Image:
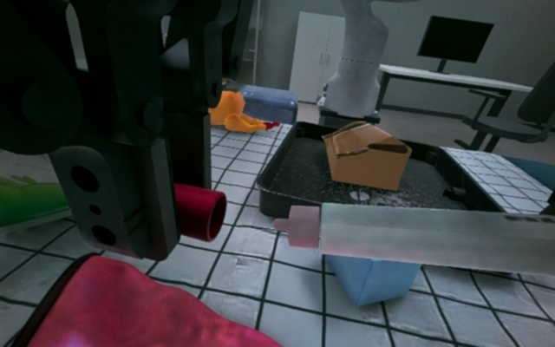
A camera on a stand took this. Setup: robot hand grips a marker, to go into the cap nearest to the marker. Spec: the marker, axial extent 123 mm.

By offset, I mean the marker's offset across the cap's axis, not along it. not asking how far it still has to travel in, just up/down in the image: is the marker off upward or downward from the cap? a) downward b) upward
b
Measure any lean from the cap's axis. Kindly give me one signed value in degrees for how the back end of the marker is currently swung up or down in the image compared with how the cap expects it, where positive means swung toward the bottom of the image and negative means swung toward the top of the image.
-8°
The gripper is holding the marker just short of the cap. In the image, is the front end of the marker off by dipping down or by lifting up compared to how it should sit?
down
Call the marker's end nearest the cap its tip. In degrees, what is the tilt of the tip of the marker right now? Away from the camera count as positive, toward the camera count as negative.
+8°
